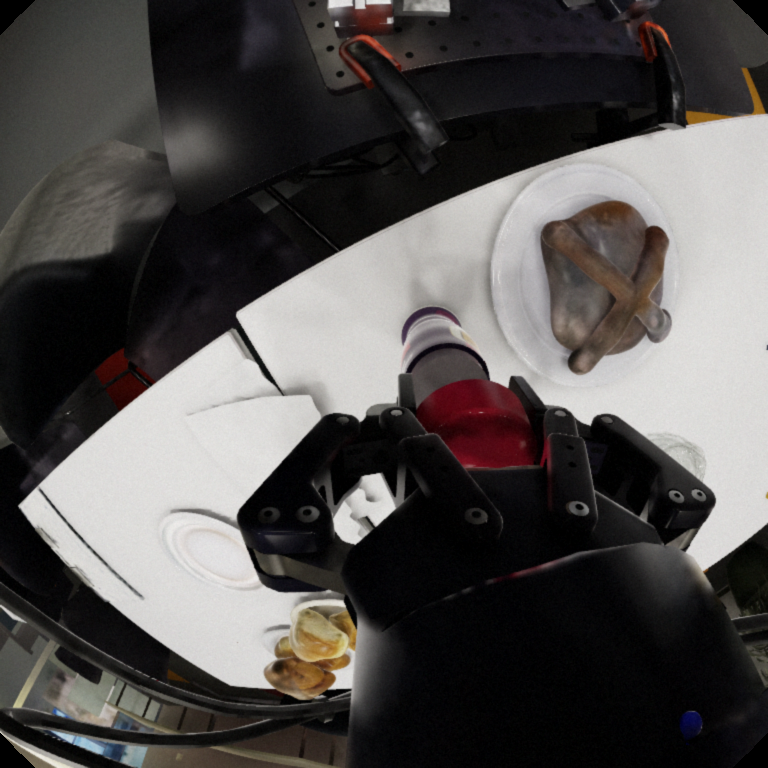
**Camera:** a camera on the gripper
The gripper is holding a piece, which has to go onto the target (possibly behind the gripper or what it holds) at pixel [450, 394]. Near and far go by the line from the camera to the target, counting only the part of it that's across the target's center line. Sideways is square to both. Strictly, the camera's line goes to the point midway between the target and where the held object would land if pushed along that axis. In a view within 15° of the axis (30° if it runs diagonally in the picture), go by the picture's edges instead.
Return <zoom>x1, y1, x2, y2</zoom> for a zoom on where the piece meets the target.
<zoom>380, 310, 560, 490</zoom>
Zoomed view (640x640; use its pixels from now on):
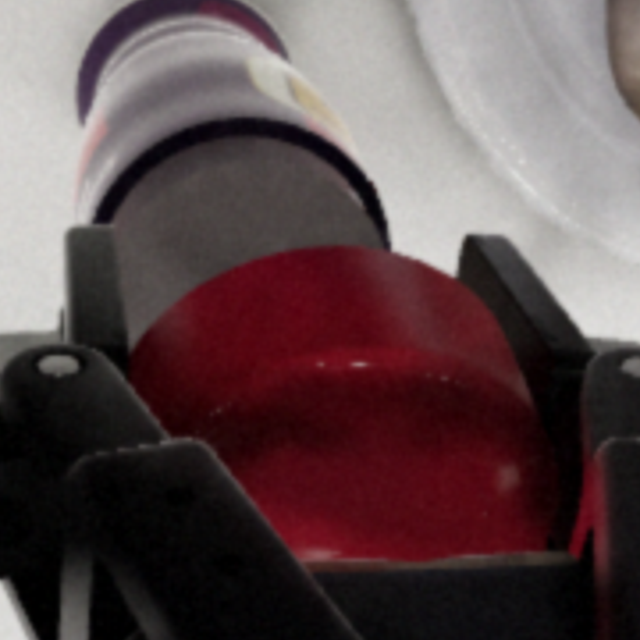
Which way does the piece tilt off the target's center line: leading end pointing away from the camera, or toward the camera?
Toward
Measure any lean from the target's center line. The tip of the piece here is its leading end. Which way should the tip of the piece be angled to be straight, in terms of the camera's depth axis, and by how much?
Away from the camera, 6.9°
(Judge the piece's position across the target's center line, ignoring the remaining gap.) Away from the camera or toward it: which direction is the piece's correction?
Toward the camera.
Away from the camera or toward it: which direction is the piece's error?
Away from the camera.
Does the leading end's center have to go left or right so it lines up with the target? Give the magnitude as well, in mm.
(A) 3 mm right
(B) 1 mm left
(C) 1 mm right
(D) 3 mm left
D
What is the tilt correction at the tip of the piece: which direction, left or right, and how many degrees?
Left, 2.6°
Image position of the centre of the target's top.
[249, 299]
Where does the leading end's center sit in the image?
[314, 425]
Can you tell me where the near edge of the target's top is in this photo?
[205, 168]
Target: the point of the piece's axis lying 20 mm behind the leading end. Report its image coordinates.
[341, 539]
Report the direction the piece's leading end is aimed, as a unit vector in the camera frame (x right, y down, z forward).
[0.04, -0.52, 0.86]
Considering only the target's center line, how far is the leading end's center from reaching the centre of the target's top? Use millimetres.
35 mm
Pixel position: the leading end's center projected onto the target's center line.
[285, 422]
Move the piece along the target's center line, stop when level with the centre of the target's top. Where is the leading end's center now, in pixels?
[273, 302]
